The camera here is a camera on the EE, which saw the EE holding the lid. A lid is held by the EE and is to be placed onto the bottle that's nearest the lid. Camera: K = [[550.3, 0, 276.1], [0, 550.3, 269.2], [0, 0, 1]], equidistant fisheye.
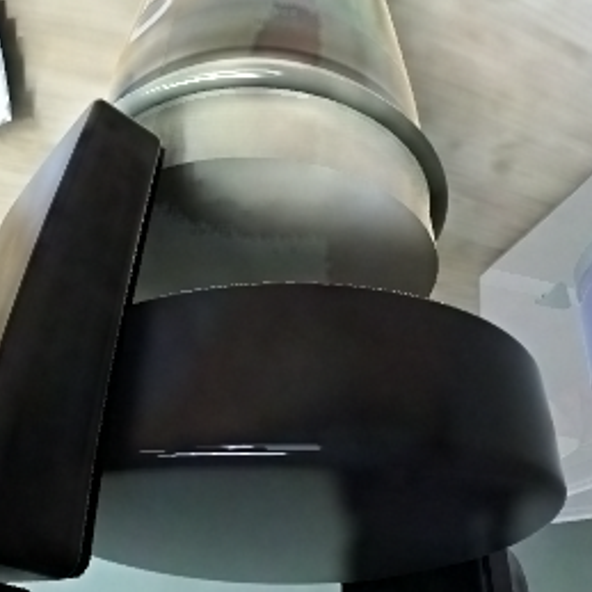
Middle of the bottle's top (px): (253, 288)
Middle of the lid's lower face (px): (288, 438)
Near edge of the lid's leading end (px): (303, 279)
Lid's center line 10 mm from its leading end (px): (288, 536)
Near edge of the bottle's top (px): (249, 155)
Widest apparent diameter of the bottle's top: 367 px
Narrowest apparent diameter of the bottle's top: 207 px
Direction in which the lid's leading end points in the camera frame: [0.01, -0.76, 0.65]
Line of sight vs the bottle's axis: 59°
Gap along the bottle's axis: 19.8 mm
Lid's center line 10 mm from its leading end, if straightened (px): (288, 538)
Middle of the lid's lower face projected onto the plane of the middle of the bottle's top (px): (287, 270)

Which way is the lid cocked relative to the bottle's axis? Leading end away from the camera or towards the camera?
Away

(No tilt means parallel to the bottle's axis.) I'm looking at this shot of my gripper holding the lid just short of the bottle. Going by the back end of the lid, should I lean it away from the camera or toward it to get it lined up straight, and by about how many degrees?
Away from the camera, 7°

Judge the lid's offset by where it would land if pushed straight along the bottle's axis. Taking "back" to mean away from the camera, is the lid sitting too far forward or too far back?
too far forward

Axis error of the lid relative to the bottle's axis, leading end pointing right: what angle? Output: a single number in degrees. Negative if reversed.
0

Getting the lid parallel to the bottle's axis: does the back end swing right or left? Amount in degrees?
0°

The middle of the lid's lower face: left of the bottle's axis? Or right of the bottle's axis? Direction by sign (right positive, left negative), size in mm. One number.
4.1
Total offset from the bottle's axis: 5.8 mm
